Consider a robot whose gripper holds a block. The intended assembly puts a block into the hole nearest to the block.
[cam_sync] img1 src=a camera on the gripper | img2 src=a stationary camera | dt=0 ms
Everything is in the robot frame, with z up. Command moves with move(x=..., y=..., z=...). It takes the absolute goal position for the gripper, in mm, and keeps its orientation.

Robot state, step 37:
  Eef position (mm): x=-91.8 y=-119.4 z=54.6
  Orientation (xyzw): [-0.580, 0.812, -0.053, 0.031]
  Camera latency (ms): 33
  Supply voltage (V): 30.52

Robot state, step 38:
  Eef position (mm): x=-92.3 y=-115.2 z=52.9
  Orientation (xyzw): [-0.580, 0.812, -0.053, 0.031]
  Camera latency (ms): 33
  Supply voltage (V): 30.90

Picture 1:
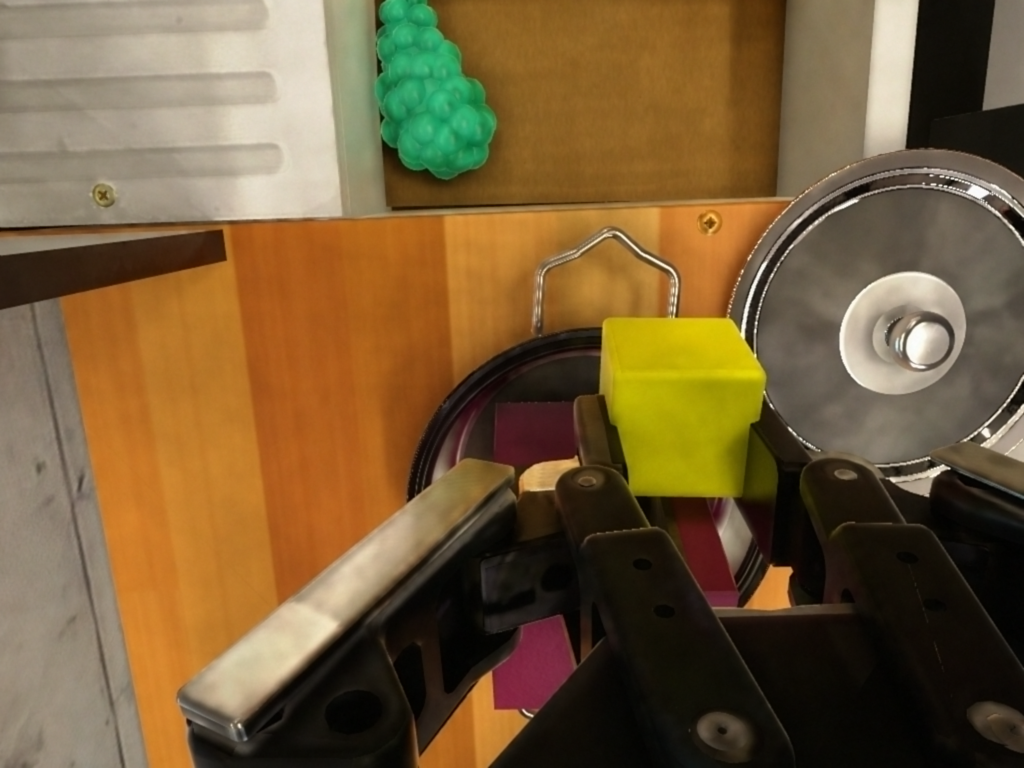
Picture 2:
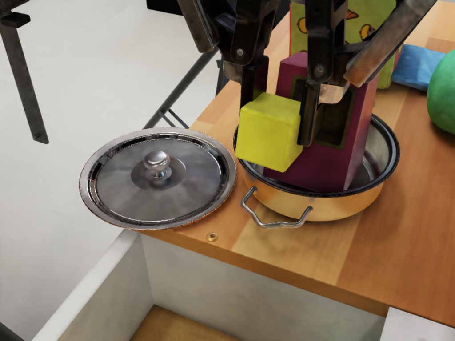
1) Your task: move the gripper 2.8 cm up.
move(x=-92.3, y=-115.2, z=80.9)

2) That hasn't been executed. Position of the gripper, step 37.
x=-91.8 y=-119.4 z=54.6
